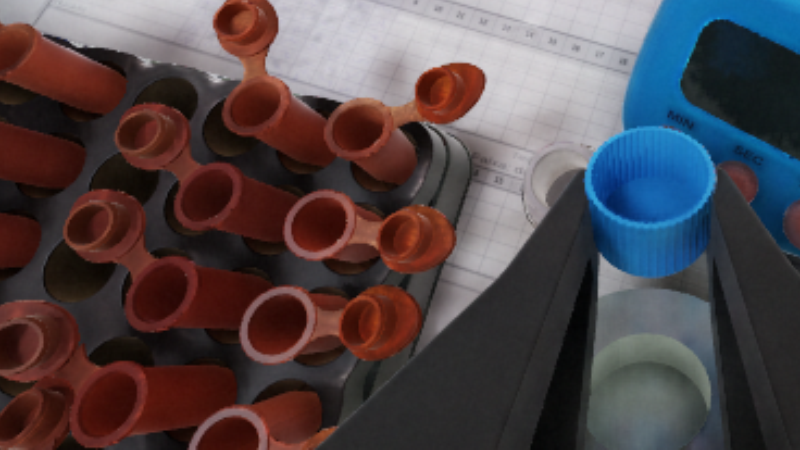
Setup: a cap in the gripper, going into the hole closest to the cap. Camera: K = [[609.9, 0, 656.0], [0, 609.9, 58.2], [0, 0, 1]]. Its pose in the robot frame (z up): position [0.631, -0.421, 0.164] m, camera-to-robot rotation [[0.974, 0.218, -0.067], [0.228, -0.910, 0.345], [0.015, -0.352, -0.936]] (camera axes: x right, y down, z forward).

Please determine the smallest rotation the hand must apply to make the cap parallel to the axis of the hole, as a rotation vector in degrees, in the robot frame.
[-12, -2, -1]

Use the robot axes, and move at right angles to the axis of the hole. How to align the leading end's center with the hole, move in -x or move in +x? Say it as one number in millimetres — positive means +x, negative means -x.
0.3

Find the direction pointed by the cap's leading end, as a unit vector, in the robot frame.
[0.14, -0.47, -0.87]

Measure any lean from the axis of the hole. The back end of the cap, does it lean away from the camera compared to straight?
No

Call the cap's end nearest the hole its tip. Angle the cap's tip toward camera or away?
toward

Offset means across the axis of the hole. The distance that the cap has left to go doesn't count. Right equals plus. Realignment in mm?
-1.8 mm

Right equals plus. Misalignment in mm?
1.8 mm

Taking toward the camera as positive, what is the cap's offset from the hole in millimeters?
-10.9 mm

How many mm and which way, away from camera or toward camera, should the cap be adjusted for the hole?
10.9 mm toward the camera.

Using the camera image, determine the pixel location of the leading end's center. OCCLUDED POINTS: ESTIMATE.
(652, 225)

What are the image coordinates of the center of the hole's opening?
(645, 390)

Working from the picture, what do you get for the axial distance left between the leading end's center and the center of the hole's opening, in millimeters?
29.3

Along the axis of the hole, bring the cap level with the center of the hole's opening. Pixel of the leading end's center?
(653, 337)

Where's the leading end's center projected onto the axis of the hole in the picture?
(642, 274)
